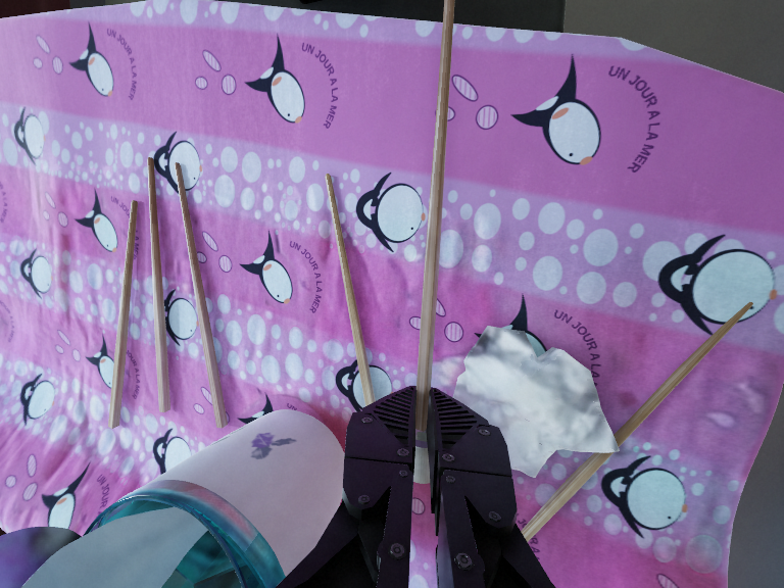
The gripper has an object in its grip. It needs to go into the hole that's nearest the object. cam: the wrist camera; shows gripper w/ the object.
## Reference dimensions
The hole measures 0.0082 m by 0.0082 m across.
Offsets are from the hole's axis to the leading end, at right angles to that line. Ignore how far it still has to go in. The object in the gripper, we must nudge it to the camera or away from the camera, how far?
To the camera, 1.7 mm.
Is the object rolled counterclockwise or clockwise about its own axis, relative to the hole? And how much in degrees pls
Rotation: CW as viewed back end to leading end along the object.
Hard to tell from this view: probably between 20° clockwise and 13° counterclockwise. I'd look again from closer, or from another side.
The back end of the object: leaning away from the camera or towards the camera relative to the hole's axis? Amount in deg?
1° towards
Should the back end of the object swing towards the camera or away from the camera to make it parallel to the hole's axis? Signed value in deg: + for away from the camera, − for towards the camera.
1
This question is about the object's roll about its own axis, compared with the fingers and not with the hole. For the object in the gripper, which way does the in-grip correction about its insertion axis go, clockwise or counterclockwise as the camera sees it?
counterclockwise
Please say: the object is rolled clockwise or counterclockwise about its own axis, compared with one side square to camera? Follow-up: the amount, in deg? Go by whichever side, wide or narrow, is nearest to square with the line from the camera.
Unclear from this view: probably between 51° clockwise and 18° clockwise. A closer look or another angle would help.
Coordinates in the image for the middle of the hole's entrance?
x=422, y=436
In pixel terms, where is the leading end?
x=420, y=430
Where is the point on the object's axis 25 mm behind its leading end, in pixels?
x=423, y=391
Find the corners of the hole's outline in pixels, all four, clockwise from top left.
x=417, y=431, x=430, y=433, x=428, y=442, x=414, y=439
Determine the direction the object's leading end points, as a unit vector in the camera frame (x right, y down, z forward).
[-0.05, 0.99, 0.15]
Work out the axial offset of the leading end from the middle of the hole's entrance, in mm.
2.9
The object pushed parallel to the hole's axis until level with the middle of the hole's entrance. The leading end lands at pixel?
x=420, y=434
